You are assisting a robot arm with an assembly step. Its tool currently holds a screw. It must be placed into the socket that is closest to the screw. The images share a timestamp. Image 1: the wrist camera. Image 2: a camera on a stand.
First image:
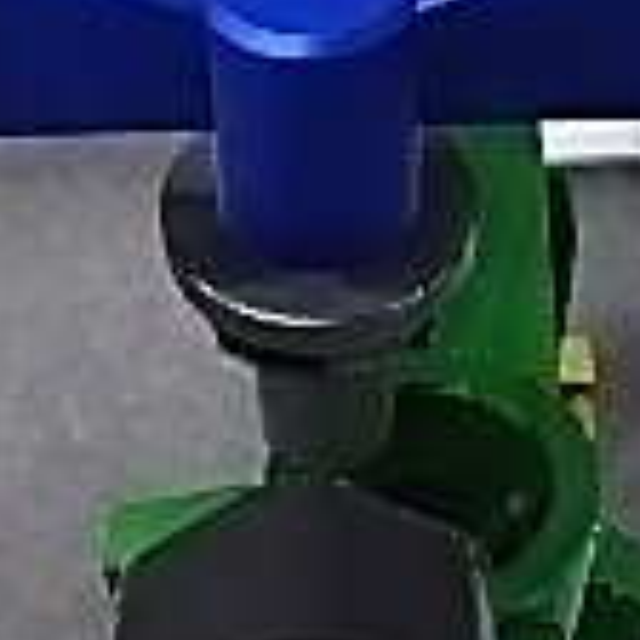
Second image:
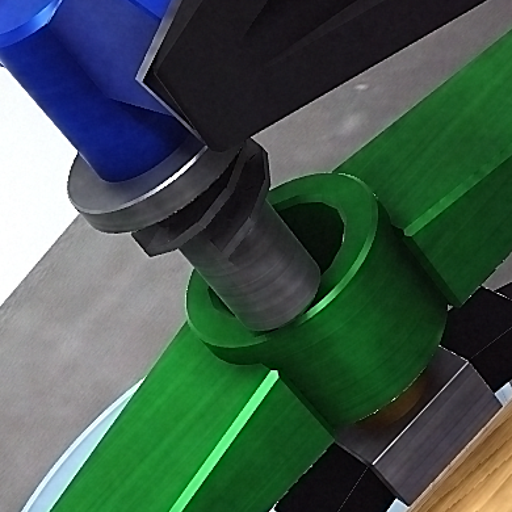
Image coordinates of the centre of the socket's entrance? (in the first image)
[433, 479]

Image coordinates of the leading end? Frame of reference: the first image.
[326, 425]

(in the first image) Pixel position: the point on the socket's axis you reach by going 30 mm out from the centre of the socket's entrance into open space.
[445, 254]

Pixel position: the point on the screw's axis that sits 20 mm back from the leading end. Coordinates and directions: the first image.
[321, 284]

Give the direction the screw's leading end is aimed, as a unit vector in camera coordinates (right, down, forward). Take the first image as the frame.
[0.07, 0.69, 0.72]

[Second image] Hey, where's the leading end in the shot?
[285, 301]

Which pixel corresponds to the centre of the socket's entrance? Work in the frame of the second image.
[276, 255]

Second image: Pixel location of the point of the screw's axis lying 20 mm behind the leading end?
[198, 194]

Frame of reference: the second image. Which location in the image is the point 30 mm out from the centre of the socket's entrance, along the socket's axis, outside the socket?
[144, 97]

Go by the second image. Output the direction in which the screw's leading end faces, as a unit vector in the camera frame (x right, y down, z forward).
[0.59, 0.62, 0.52]

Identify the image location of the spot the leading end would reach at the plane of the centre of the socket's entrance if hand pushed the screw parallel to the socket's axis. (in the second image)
[288, 304]

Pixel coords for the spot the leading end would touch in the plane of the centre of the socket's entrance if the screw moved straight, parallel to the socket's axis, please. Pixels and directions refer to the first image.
[326, 429]

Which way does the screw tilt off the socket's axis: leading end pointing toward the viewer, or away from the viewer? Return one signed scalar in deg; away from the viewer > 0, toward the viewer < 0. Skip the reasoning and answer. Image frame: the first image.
1.0

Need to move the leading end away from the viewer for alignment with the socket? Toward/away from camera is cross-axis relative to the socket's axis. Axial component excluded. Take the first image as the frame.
no

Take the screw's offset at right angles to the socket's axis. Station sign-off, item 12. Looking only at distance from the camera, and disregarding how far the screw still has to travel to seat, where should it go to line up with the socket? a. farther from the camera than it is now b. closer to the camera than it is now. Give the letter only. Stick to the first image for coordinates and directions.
b

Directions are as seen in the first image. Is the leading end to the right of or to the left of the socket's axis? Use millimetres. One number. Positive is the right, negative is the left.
-9.5
